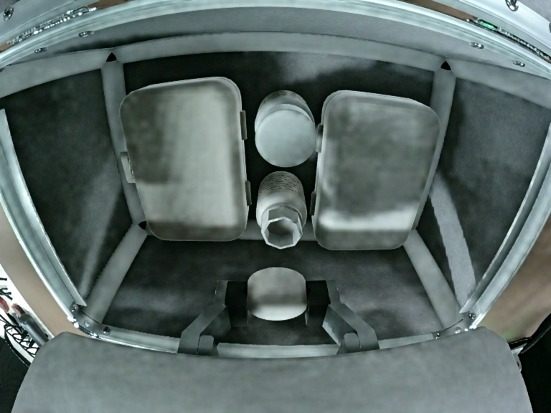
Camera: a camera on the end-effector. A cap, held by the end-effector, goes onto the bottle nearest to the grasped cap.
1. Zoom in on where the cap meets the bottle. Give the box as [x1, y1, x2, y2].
[190, 210, 350, 370]
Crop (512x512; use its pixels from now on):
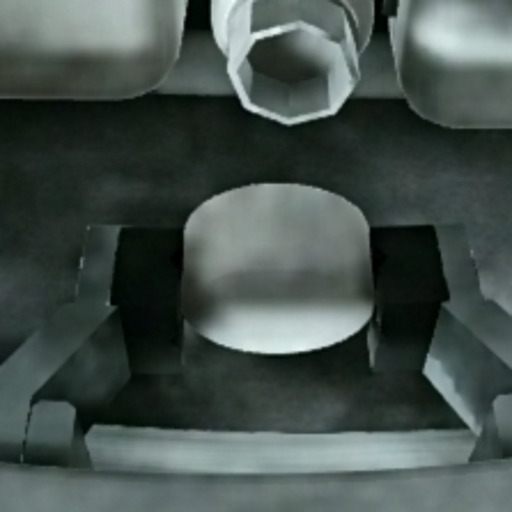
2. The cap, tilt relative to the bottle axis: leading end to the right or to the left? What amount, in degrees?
left, 1 deg
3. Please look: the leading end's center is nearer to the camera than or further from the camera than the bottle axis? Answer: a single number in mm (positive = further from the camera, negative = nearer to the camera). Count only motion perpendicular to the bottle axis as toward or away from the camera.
7.1
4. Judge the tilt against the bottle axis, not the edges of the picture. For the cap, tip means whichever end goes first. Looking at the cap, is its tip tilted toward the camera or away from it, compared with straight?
toward
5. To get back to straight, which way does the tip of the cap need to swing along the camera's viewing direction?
Away from the camera
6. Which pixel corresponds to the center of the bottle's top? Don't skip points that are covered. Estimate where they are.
(293, 75)
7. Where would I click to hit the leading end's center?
(276, 236)
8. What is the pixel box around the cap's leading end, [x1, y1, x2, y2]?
[184, 182, 368, 282]
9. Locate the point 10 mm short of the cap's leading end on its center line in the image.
(277, 290)
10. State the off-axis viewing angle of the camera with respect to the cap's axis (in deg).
57 deg
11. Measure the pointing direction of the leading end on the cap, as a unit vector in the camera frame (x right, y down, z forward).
[-0.01, -0.65, 0.76]
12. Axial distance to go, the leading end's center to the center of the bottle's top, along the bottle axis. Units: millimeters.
33.0 mm
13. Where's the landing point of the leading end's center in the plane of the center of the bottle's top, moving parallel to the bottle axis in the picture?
(277, 104)
